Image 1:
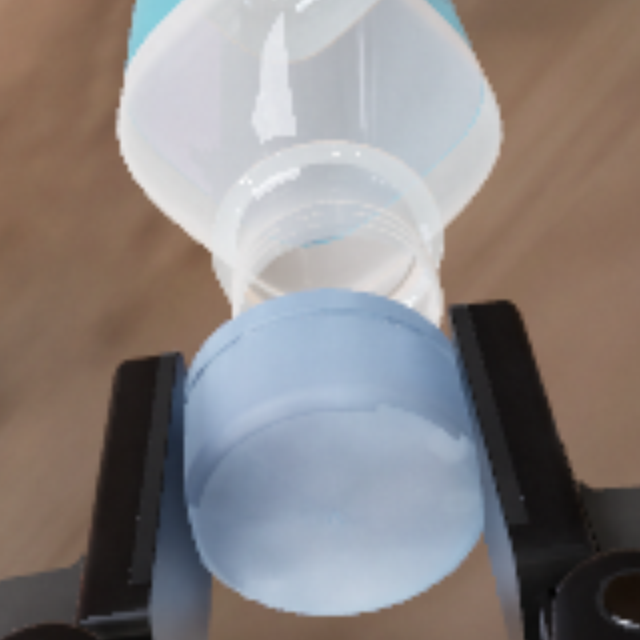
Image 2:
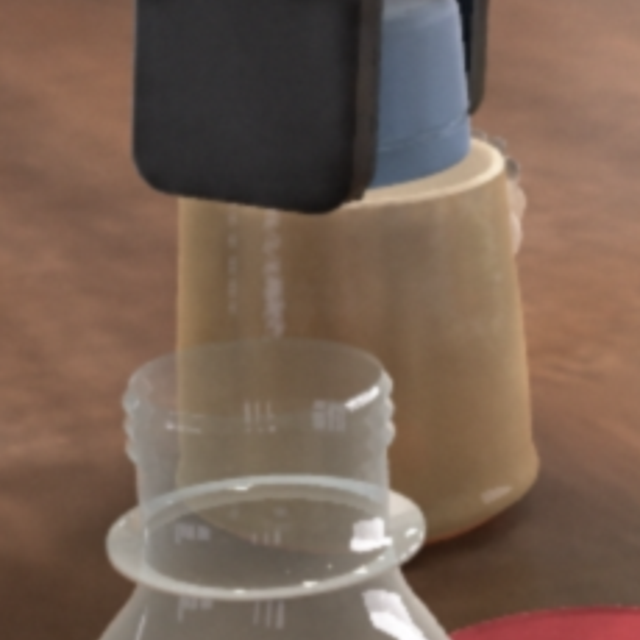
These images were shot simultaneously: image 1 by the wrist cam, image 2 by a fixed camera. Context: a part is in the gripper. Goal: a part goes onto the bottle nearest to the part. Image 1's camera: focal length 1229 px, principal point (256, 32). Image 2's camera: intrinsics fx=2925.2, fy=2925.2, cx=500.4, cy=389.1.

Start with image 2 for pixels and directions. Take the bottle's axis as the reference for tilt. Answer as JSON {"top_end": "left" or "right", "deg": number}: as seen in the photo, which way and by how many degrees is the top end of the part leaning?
{"top_end": "left", "deg": 1.8}
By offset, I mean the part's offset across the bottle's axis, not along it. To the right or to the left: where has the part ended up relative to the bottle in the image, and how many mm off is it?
To the right, 6.8 mm
